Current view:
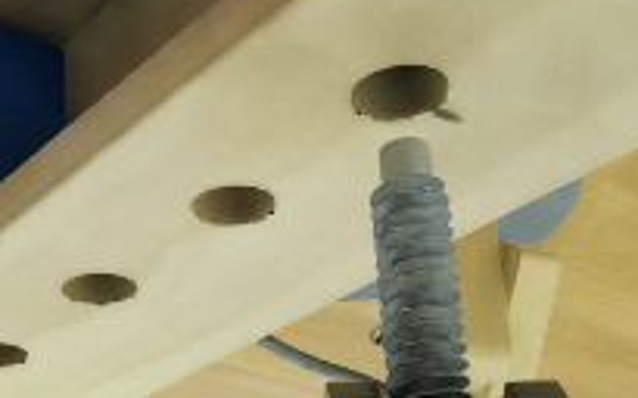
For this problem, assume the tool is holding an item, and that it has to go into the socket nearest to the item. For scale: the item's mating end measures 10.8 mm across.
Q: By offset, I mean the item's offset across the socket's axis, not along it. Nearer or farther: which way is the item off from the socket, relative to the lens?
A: Nearer
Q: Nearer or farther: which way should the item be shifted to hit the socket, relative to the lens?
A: Farther
